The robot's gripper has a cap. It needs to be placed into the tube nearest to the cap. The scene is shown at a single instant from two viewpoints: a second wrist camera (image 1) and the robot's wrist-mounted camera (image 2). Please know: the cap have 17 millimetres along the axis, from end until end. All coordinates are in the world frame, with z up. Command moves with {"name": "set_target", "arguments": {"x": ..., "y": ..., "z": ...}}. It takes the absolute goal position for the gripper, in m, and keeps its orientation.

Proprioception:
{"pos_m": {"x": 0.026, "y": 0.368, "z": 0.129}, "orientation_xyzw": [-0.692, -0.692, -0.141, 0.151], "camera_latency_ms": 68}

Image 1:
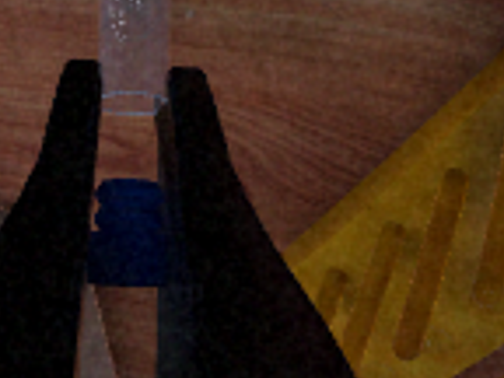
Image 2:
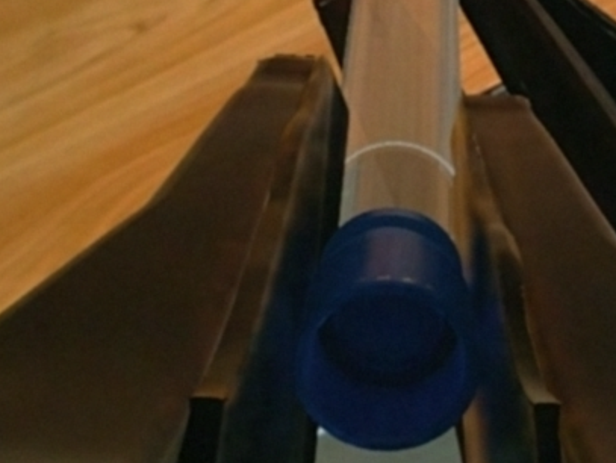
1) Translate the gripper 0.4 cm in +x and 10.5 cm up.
{"name": "set_target", "arguments": {"x": 0.030, "y": 0.368, "z": 0.234}}
